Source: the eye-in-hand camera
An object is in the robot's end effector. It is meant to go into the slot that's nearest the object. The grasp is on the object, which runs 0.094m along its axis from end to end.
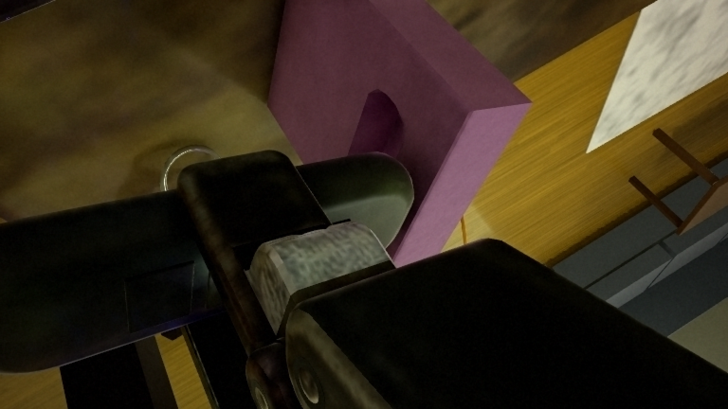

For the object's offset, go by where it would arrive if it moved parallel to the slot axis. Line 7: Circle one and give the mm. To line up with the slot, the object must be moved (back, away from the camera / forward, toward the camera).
Back, away from the camera, 11.6 mm
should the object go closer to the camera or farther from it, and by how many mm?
farther from the camera, 11.6 mm
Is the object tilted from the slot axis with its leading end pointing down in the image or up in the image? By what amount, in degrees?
up, 1 degree
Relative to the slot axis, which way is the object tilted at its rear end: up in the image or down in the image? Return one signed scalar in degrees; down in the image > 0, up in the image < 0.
1
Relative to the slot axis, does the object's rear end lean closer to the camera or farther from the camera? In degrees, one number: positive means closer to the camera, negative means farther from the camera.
1
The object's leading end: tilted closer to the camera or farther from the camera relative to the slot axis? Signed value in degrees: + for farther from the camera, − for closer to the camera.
1
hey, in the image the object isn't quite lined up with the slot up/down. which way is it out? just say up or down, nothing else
down
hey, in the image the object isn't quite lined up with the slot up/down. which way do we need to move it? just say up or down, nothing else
up
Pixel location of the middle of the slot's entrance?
(368, 160)
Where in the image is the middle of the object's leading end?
(399, 204)
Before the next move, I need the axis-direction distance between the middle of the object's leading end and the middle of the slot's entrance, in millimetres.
1.0 mm
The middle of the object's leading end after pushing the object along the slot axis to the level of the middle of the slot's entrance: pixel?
(402, 203)
